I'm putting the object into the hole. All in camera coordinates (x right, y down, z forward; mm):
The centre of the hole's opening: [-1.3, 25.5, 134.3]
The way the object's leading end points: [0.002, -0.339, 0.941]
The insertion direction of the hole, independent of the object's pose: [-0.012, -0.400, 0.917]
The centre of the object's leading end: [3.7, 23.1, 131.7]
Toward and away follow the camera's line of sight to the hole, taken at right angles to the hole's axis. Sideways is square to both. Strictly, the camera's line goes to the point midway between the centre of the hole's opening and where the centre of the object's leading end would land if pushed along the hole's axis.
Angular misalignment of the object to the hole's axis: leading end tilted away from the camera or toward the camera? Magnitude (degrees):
4 deg away
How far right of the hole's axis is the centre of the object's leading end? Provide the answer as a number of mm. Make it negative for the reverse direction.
5.1
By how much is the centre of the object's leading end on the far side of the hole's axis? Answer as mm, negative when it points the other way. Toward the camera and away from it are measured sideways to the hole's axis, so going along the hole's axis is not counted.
-3.1
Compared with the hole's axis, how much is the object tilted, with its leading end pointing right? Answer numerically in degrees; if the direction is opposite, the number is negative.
1
